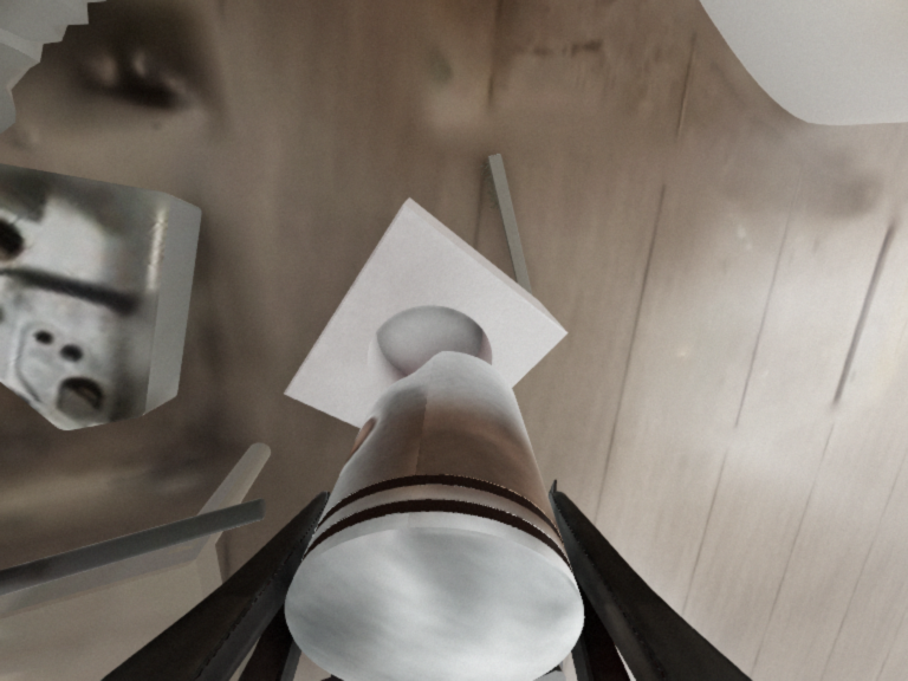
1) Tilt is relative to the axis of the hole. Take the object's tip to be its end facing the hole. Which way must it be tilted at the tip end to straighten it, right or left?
left
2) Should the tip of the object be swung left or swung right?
It should be swung left.
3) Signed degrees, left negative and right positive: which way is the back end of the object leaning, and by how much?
-5°
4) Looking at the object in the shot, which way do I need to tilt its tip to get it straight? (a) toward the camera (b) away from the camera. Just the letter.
a
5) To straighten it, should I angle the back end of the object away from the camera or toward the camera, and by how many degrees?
Away from the camera, 6 degrees
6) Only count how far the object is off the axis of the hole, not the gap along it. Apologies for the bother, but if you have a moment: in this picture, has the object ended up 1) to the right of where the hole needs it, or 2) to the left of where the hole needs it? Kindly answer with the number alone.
1
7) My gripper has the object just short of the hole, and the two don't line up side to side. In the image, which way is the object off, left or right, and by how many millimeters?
Right, 6.0 mm
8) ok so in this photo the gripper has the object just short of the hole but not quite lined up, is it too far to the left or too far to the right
too far to the right
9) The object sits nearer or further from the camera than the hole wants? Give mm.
Further, 4.2 mm.
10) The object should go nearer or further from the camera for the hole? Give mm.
Nearer, 4.2 mm.
